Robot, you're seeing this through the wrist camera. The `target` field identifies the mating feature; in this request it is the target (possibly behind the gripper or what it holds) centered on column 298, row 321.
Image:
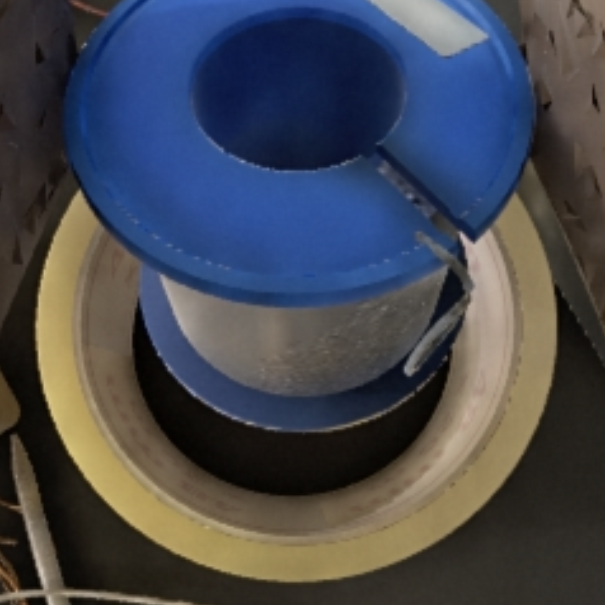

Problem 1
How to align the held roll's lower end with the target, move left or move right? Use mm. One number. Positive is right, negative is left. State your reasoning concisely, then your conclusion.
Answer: Leading end at [304, 275], target at [298, 321]
Gap along the axis ≈ 22.6 mm
Pushed straight in, it lands at [300, 293]
Its miss has a component of 2.5 px right
Scale that way ≈ 5.56 px/mm
Offset = 2.5 / 5.56 = 0.4 mm
Answer: -0.4

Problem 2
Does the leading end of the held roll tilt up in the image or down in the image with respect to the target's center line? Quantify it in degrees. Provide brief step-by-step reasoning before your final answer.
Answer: Leading end at [304, 275]
30 mm back along its center line: [300, 160]
If it were straight, that would be at [311, 238]
The difference has a component of 81.5 px up in the image
At about 8.38 px/mm, that's 81.5 / 8.38 = 9.7 mm
Its back end leans asin(9.7 / 30) = 19° that way, so its leading end points down in the image
Answer: down, 19 degrees

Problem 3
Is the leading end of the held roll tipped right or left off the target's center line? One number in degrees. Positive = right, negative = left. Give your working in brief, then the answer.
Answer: Leading end at [304, 275]
30 mm back along its center line: [300, 160]
If it were straight, that would be at [311, 238]
The difference has a component of 9.7 px left
At about 8.71 px/mm, that's 9.7 / 8.71 = 1.1 mm
Its back end leans asin(1.1 / 30) = 2° that way, so its leading end points right
Answer: 2

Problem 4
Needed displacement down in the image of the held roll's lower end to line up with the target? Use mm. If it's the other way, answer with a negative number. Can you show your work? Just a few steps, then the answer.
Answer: Leading end at [304, 275], target at [298, 321]
Gap along the axis ≈ 22.6 mm
Pushed straight in, it lands at [300, 293]
Its miss has a component of 27.9 px up in the image
Scale that way ≈ 5.41 px/mm
Offset = 27.9 / 5.41 = 5.2 mm
Answer: 5.2

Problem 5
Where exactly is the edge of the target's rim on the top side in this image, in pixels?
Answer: [296, 114]

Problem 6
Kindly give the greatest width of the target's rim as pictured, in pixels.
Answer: 432 px

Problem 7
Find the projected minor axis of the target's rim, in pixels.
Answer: 418 px

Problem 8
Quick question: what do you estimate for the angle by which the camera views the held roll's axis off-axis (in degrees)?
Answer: 27 degrees
